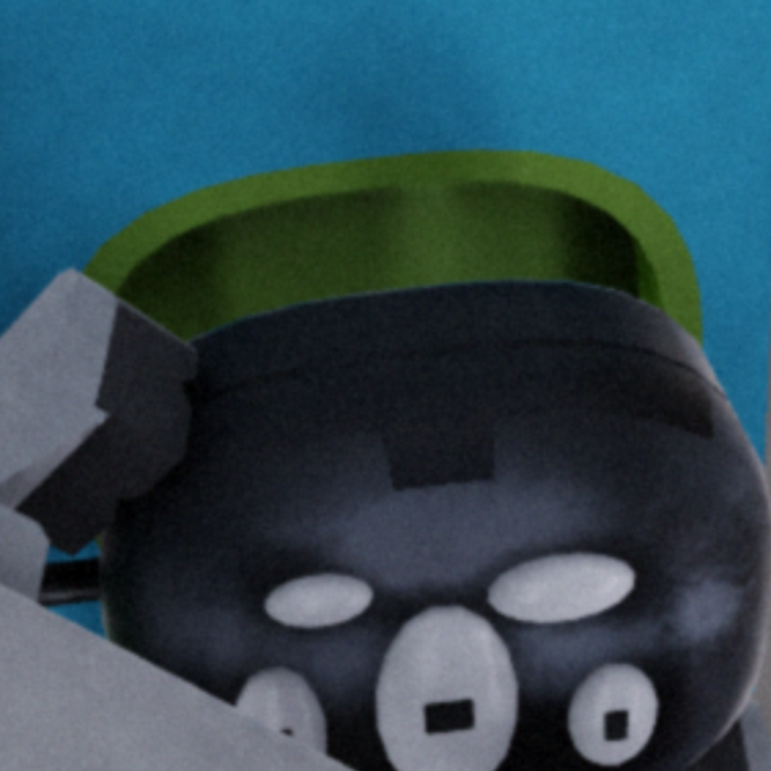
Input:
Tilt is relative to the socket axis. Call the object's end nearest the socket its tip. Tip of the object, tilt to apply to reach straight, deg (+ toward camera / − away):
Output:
-4°
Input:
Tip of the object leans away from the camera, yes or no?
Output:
No
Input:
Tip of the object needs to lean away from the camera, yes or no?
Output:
Yes
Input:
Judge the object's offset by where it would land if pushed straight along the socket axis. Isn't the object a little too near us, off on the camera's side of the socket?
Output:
Yes
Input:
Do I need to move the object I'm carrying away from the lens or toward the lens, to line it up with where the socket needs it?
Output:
I need to move it away from the lens.
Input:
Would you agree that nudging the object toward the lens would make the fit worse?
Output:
Yes
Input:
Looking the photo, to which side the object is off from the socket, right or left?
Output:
Right
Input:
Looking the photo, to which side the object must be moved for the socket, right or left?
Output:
Left
